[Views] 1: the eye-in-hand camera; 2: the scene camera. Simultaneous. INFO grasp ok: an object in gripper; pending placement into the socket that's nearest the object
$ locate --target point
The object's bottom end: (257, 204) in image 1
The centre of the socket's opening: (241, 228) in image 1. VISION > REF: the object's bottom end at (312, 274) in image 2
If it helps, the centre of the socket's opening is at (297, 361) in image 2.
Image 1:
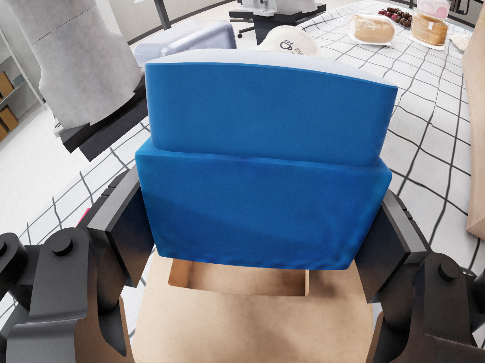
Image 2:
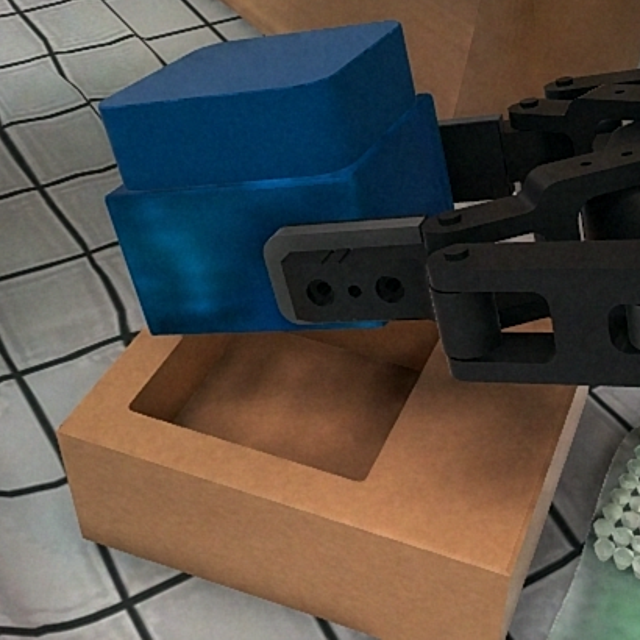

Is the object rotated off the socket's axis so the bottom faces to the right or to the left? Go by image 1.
Left
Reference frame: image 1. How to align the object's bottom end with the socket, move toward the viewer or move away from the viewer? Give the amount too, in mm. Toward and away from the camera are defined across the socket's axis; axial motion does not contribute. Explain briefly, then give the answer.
Image 1: bottom at (257, 204), socket at (241, 228)
Image 2: bottom at (312, 274), socket at (297, 361)
Let g be the gap along the axis, d the offset away from image 1's camera, and s the offset to the right in image 1
s ≈ 9.6 mm
In image 1 it looks 7.2 mm out along the axis: 0.49 g + 0.87 d - 0.07 s = 7.2
In image 2 it looks 22.7 mm out along the axis: 0.72 g + 0.08 d + 0.69 s = 22.7
Solving: g = 22.7 mm, d = -3.8 mm
Final answer: Away, 3.8 mm
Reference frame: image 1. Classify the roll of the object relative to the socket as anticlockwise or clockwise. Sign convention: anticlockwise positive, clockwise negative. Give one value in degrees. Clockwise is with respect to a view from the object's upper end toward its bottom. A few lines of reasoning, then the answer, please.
Across its bottom, its midline runs from (180, 197) to (331, 209)
Matched to the socket, that would run from (182, 194) to (332, 212)
So it's rolled about 4° anticlockwise
Final answer: 4
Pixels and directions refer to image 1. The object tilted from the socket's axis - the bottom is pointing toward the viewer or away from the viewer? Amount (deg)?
Toward, 15°
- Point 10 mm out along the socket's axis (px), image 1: (237, 218)
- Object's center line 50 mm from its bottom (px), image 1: (269, 77)
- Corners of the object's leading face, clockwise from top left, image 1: (197, 161), (317, 170), (349, 270), (156, 256)
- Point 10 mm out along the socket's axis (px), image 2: (296, 334)
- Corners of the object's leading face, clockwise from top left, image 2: (147, 336), (256, 233), (458, 219), (385, 327)
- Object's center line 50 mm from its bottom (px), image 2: (263, 89)
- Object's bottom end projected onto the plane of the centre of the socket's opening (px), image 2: (313, 337)
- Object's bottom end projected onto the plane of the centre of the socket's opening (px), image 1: (262, 229)
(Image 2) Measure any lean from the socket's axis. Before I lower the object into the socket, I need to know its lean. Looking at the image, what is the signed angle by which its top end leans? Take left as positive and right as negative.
13°
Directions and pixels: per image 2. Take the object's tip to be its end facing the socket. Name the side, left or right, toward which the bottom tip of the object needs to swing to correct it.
left
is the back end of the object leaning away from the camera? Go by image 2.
yes
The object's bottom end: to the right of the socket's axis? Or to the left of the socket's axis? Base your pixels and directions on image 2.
Right
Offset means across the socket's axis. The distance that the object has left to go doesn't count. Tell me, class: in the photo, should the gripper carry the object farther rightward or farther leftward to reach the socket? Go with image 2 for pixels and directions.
It should carry it farther leftward.
